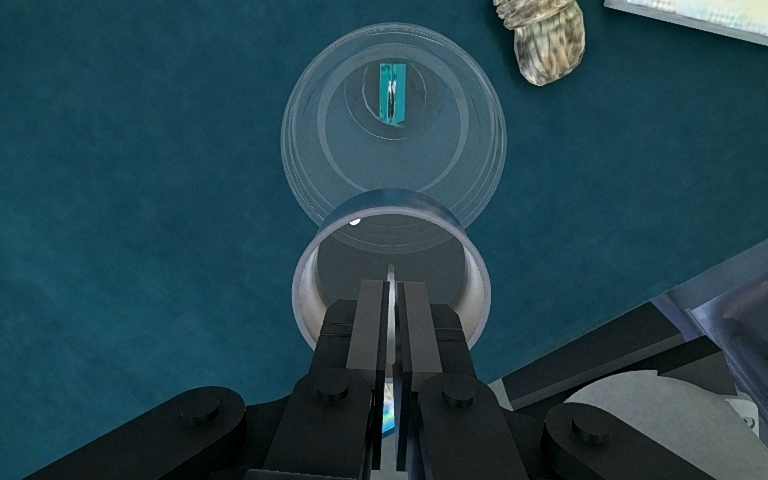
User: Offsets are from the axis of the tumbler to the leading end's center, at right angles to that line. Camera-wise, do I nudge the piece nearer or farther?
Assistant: nearer

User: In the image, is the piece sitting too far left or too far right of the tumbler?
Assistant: Left
